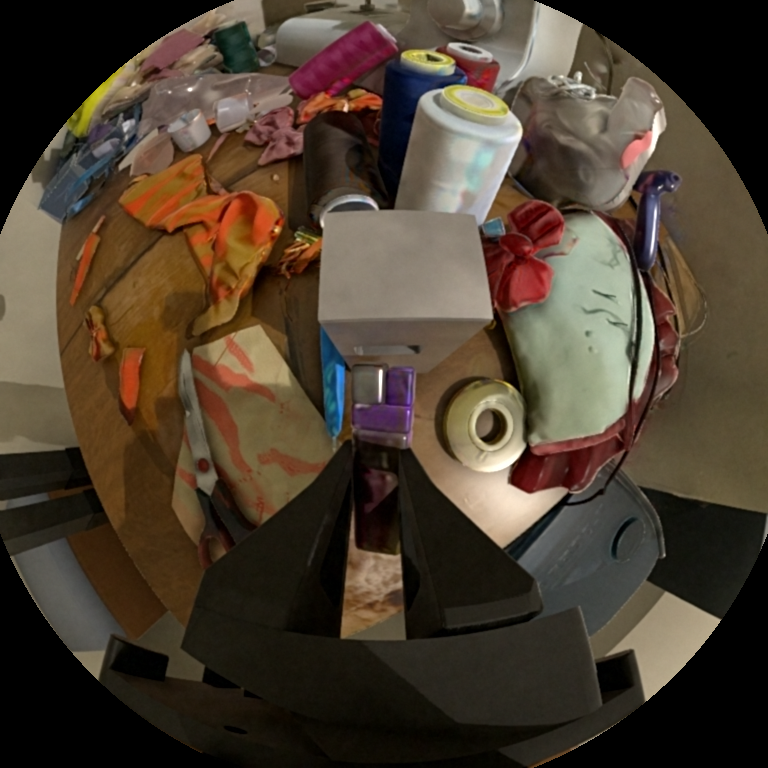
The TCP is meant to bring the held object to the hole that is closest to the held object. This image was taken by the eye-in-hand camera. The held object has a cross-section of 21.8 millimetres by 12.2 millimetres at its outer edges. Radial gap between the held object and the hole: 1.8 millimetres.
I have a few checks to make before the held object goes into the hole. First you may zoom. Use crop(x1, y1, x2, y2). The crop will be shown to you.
crop(190, 280, 550, 640)
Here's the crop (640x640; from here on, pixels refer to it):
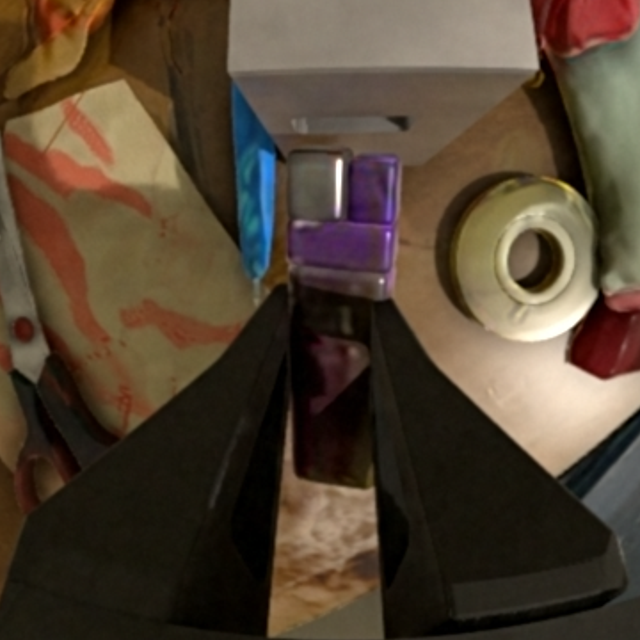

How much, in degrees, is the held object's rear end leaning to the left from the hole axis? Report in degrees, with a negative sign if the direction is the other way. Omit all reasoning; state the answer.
3

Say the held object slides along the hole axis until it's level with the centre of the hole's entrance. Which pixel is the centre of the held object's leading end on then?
[343, 119]

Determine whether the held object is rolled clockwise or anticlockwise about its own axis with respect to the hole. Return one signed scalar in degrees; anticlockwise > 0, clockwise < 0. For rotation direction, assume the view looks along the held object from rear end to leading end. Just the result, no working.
12

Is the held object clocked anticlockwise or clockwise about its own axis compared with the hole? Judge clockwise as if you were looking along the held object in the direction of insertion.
Anticlockwise

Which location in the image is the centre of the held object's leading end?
[344, 148]

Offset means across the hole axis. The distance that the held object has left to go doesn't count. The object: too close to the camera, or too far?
Too close

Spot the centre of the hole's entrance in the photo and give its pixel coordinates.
[353, 125]

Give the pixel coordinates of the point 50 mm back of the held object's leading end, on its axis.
[338, 371]

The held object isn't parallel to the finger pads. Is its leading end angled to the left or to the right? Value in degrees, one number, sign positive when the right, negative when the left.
1

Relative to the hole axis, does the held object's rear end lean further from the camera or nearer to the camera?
Further

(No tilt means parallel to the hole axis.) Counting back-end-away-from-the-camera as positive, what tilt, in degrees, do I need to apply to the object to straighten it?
-15 degrees

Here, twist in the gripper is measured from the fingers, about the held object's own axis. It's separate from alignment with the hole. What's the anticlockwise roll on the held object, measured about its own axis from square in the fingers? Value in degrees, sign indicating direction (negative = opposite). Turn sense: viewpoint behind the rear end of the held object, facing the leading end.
11

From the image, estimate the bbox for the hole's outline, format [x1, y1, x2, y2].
[290, 115, 418, 134]

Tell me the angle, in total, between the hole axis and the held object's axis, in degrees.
16 deg
